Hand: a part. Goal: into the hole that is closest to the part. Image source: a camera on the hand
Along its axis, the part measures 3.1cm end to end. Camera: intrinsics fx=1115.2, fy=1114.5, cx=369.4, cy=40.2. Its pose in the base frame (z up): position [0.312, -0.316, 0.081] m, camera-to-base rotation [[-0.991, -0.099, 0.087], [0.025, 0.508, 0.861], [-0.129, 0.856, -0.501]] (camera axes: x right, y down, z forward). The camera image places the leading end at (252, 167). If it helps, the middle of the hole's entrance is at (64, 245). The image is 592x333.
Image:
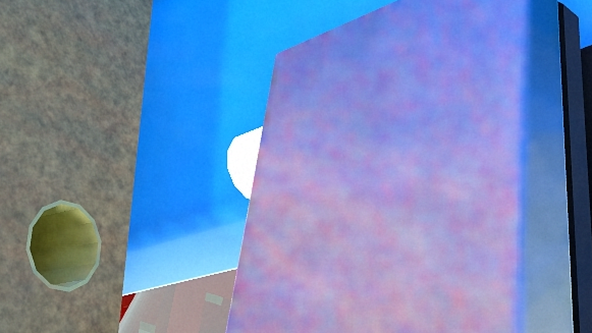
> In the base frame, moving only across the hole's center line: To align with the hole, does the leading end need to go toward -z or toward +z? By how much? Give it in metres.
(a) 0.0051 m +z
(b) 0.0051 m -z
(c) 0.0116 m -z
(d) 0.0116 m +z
a
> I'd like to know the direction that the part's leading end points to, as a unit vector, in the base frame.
[0.77, 0.63, 0.09]
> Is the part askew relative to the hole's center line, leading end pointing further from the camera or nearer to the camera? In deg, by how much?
0°
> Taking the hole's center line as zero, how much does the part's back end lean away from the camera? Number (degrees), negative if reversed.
0
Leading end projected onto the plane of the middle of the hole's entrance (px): (89, 203)
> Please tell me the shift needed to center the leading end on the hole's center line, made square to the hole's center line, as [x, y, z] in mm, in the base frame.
[0.8, -1.1, 5.1]
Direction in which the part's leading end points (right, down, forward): [-0.76, 0.32, 0.56]
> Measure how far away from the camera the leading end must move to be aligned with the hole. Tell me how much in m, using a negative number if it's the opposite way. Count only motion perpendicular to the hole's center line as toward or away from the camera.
-0.0038
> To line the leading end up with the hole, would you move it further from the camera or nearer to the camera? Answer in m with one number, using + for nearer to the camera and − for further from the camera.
0.0038
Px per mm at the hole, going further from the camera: 8.4
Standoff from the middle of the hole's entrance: 0.0233 m
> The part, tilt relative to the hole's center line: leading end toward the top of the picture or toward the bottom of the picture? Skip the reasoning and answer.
Down
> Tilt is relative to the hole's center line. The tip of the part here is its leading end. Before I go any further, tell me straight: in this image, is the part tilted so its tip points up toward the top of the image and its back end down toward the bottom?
No
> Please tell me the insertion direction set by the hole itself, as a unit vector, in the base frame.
[0.80, 0.60, 0.00]
